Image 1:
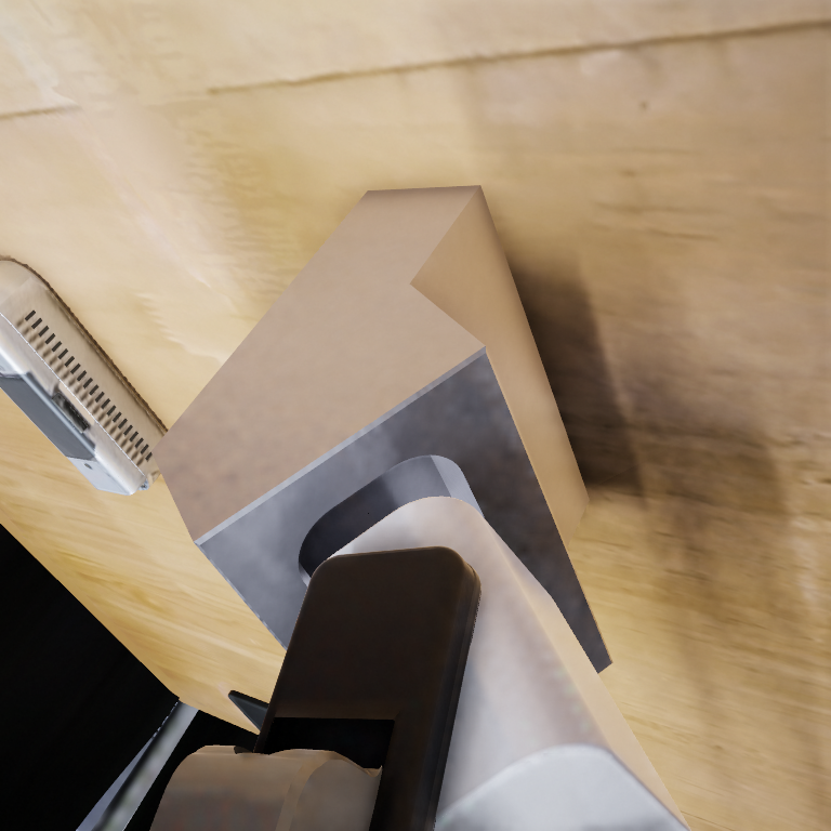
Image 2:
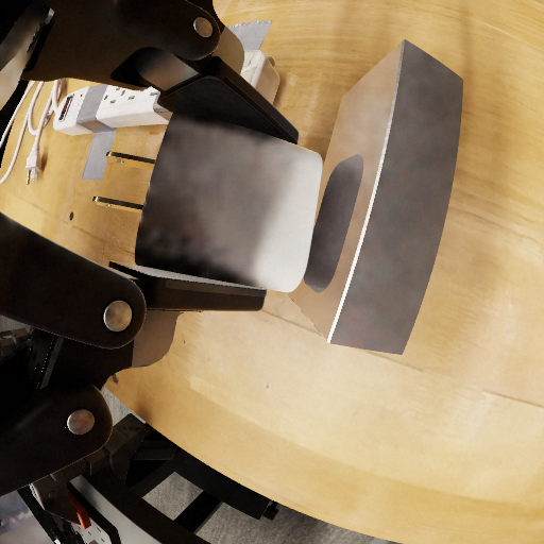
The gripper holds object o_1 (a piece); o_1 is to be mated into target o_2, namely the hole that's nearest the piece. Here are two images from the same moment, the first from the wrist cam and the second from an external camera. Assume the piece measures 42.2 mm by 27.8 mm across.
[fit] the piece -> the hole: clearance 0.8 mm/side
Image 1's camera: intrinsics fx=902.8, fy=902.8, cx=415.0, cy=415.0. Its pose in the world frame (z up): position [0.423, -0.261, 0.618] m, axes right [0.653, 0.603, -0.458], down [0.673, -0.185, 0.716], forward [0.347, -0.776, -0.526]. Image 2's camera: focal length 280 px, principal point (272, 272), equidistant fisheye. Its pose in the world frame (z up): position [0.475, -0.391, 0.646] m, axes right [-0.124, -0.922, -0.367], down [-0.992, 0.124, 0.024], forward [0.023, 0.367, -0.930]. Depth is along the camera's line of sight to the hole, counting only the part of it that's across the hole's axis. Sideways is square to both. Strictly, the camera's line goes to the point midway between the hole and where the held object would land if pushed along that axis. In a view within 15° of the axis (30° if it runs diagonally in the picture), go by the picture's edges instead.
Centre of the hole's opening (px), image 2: (330, 221)
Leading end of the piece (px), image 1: (439, 606)
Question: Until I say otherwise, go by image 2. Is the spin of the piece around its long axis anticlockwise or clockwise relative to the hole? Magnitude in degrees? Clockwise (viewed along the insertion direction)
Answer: 10° anticlockwise
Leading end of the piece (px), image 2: (293, 221)
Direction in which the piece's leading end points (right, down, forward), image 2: [0.92, 0.18, 0.36]
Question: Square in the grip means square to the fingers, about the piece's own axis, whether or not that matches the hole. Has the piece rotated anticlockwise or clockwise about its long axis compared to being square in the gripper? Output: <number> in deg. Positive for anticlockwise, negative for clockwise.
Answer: +1
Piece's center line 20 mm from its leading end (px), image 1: (487, 712)
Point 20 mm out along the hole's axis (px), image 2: (269, 202)
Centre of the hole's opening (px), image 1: (413, 573)
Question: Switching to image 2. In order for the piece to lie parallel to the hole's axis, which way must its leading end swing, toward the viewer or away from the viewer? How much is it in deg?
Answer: 10° toward
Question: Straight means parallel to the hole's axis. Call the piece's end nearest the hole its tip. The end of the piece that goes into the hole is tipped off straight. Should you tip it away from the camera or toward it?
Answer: toward
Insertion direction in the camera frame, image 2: [0.95, 0.25, 0.20]
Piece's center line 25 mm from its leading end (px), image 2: (213, 201)
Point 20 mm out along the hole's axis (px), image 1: (476, 657)
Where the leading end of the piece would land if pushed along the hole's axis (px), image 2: (327, 232)
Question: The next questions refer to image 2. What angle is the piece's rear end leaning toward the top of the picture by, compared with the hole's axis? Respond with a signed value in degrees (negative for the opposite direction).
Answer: -1
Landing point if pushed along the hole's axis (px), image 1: (405, 561)
